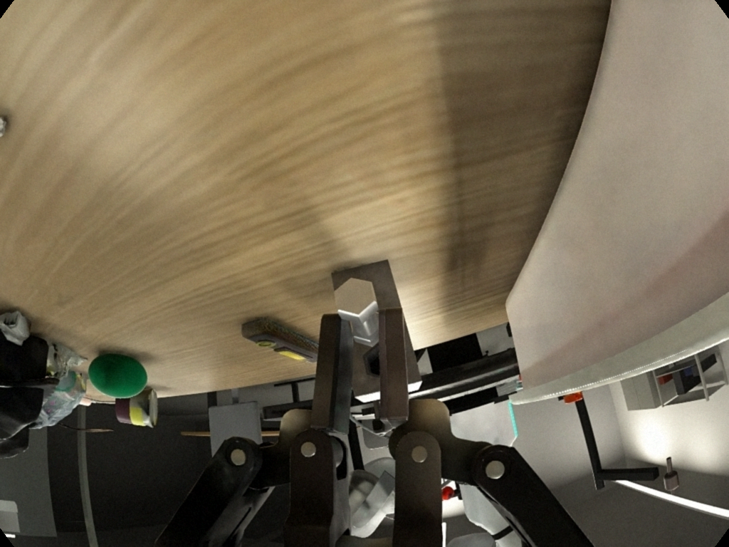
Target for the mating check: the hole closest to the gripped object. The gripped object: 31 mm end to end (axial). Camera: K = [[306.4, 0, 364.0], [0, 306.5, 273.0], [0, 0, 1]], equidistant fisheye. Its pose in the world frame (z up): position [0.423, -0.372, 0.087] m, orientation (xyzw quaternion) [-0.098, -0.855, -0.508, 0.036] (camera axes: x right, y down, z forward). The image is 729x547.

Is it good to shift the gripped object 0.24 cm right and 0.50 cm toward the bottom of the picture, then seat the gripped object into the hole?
Not yet. Tilt the gripped object's tail end 2° right, pivoting on its leading end. Then make that move, and guide it straight in.

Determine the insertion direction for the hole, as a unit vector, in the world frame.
[0.01, 1.00, 0.00]

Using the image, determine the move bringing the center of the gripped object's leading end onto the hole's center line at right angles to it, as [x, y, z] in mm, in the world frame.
[-1.5, 0.0, 5.4]

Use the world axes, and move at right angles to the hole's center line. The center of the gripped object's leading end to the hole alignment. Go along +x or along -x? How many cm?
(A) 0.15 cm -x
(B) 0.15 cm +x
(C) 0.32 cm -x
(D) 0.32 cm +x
A

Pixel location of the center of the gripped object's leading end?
(369, 330)

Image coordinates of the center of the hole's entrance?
(381, 361)

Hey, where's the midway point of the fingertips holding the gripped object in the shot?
(364, 319)

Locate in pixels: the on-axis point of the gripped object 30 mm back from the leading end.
(355, 297)

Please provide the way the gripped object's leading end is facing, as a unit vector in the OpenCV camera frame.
[0.15, 0.49, 0.86]

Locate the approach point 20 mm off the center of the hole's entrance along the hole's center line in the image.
(378, 351)

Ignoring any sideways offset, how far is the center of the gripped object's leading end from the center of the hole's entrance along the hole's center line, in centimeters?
Can't tell exactly from nearly end-on: about 2.80 to 4.40 cm. A look from the side would help.

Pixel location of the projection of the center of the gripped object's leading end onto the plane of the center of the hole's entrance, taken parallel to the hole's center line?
(376, 351)

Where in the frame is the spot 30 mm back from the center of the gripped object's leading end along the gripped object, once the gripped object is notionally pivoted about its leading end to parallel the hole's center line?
(358, 300)
